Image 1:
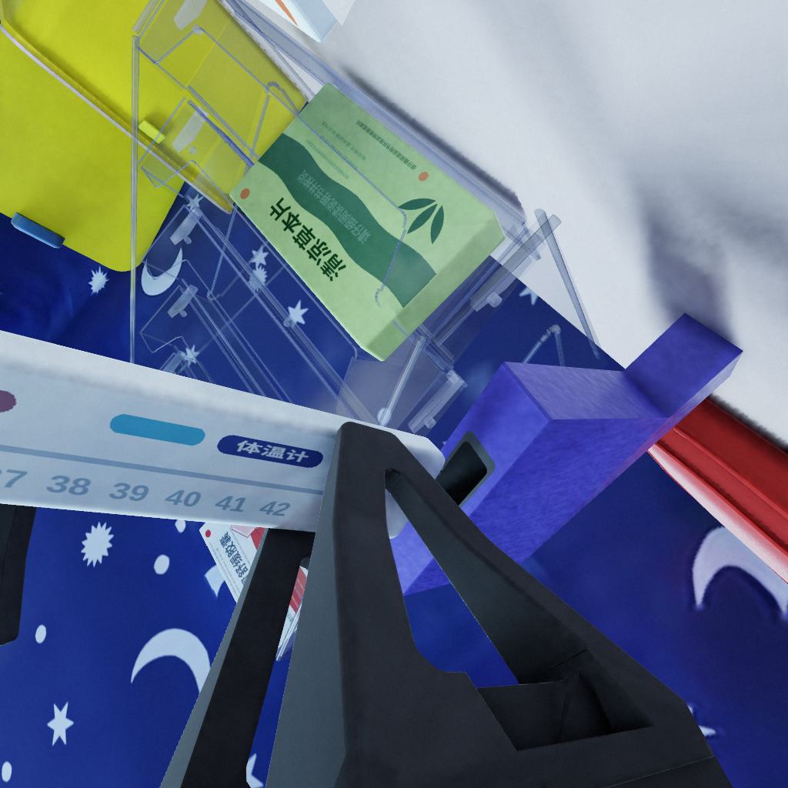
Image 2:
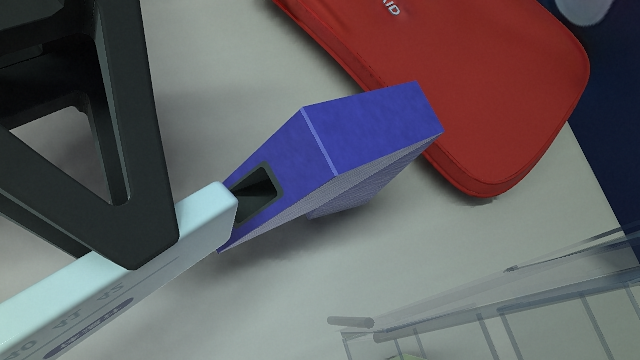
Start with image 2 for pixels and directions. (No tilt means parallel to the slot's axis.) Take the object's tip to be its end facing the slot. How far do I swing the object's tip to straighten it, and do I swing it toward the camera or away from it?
7°, away from the camera

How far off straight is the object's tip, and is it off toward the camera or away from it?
7°, toward the camera

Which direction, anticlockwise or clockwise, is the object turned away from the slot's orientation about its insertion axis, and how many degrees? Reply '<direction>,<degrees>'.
anticlockwise,16

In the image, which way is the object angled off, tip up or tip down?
Tip up

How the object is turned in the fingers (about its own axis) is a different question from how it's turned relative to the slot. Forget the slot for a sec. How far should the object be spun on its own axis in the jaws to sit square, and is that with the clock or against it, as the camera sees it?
19 degrees with the clock

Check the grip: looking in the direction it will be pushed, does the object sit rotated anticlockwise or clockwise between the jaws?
It sits rotated anticlockwise between the jaws.

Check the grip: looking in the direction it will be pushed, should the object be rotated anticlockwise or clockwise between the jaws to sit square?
It should be rotated clockwise between the jaws.

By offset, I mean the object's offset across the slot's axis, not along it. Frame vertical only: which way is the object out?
Toward the bottom

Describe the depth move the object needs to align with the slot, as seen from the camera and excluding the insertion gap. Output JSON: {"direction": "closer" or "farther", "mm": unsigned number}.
{"direction": "farther", "mm": 1.4}

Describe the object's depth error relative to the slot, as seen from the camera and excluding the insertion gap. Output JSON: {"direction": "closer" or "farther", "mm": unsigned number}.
{"direction": "closer", "mm": 1.4}

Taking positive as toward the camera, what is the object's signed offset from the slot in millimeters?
+1.4 mm
